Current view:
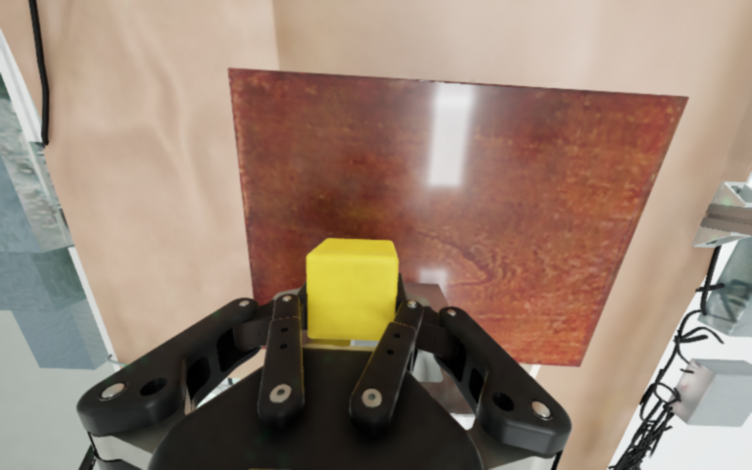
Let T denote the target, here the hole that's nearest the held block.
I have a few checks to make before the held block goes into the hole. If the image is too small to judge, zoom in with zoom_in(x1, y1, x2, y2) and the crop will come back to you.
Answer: zoom_in(200, 150, 510, 460)
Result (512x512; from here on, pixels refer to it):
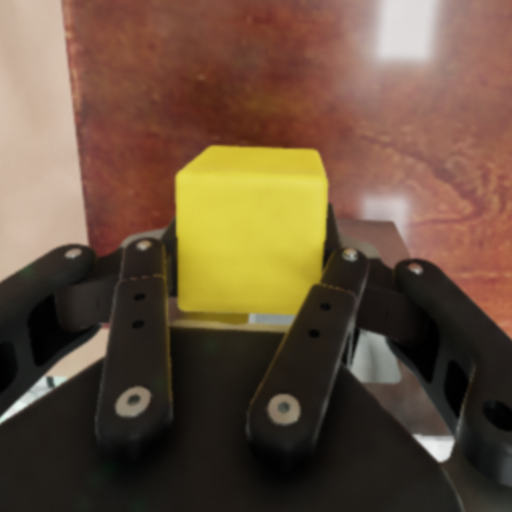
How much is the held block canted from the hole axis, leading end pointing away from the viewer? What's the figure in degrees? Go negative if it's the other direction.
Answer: -8
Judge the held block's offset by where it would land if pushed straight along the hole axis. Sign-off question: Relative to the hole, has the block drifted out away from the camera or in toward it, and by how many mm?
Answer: Out away from the camera, 14.3 mm
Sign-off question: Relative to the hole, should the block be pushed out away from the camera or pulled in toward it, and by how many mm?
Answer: In toward the camera, 14.3 mm
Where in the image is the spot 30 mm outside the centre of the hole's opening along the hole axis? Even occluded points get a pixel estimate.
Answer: (322, 250)
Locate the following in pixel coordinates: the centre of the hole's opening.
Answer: (317, 319)
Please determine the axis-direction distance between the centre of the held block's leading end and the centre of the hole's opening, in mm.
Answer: 5.9 mm
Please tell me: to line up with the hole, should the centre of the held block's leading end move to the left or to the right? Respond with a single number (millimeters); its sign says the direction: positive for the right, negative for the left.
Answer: +24.8
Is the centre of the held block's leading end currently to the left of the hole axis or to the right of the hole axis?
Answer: left
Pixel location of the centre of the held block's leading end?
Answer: (255, 278)
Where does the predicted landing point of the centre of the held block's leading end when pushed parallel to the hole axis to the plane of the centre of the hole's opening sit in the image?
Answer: (255, 291)
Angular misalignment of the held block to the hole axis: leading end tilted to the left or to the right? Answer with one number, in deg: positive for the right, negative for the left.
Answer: 0
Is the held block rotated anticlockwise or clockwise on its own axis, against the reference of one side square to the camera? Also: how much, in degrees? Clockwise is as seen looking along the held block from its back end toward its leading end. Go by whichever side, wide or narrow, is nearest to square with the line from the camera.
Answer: clockwise, 5°
